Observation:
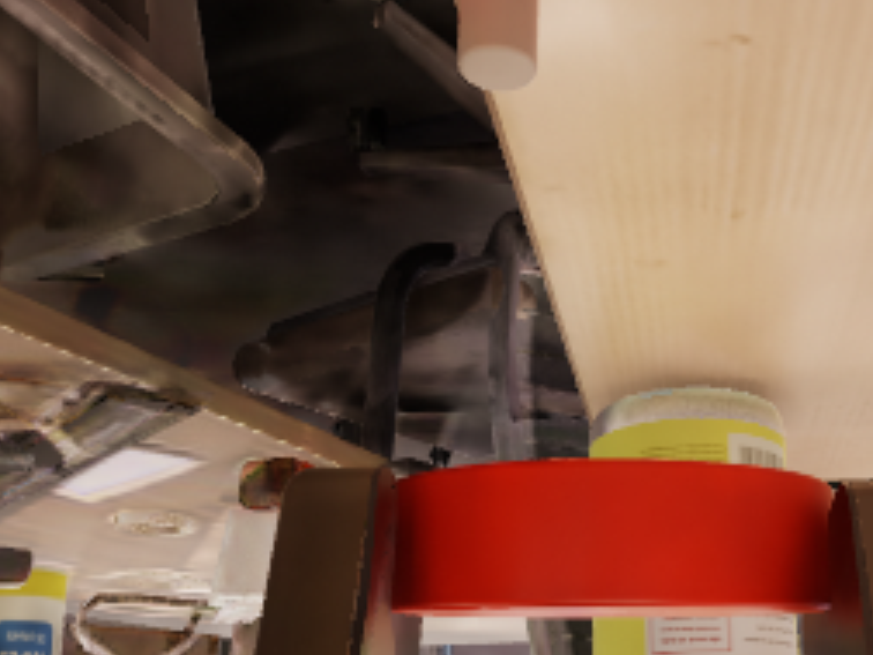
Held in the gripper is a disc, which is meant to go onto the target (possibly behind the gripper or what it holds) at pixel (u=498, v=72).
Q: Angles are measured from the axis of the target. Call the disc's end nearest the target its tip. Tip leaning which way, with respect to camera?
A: Toward the camera.

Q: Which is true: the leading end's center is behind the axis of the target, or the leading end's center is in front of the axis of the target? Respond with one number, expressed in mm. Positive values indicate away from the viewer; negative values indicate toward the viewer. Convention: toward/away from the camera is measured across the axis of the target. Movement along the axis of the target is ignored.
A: 3.9

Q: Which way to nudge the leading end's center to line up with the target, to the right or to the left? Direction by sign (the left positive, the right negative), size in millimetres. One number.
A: 9.9

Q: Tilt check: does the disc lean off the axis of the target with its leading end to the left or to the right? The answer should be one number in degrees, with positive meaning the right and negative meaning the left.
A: 0

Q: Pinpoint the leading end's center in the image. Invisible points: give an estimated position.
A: (610, 490)

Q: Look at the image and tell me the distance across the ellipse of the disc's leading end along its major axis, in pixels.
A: 448 px

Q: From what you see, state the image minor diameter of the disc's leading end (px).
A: 58 px

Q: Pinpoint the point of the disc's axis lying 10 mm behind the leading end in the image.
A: (610, 610)

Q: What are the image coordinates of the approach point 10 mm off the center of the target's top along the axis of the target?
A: (495, 178)

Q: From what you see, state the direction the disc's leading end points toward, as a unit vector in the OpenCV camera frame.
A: [0.00, -0.99, 0.10]

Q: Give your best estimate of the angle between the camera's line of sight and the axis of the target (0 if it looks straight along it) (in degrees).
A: 57 deg

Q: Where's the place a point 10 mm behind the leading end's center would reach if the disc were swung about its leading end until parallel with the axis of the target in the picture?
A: (610, 609)

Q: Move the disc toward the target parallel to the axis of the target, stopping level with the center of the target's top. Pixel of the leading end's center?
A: (610, 102)

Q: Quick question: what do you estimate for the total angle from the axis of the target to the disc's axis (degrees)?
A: 6 deg
